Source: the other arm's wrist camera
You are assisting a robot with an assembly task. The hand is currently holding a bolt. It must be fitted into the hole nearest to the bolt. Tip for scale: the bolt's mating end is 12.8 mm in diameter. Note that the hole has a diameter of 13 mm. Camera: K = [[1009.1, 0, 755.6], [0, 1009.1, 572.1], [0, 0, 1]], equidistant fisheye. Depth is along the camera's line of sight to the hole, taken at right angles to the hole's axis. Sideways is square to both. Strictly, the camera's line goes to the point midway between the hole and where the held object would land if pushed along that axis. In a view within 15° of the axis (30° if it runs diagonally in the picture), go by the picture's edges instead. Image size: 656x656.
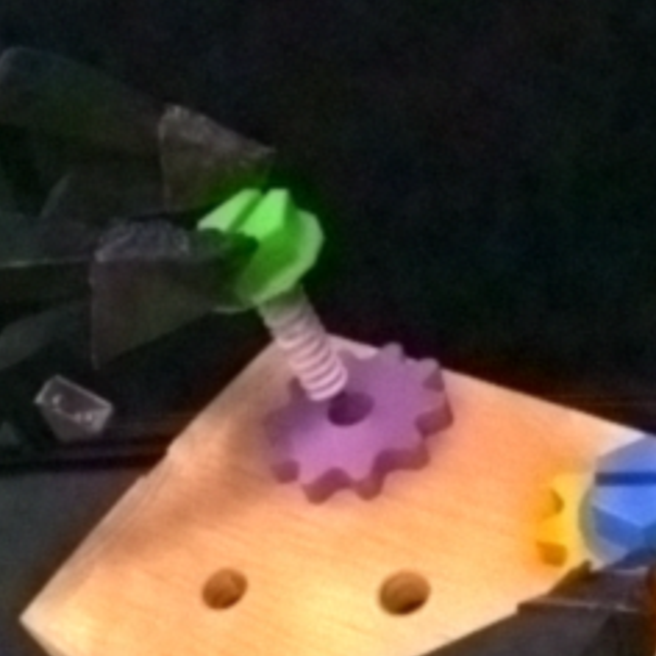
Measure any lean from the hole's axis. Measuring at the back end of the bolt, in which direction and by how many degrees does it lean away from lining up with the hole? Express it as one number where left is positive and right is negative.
+6°

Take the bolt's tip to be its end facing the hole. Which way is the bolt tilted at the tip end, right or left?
Right

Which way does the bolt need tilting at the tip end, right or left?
Left

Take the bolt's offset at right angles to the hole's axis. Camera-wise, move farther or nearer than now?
Nearer

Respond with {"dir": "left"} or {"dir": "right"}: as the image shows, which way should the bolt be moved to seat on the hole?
{"dir": "right"}

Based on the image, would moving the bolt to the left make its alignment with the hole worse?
Yes

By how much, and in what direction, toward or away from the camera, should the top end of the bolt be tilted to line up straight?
3° away from the camera

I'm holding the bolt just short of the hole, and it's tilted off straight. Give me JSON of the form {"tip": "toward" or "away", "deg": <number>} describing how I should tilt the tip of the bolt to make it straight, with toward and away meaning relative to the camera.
{"tip": "toward", "deg": 3}

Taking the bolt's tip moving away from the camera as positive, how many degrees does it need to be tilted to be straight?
-3°
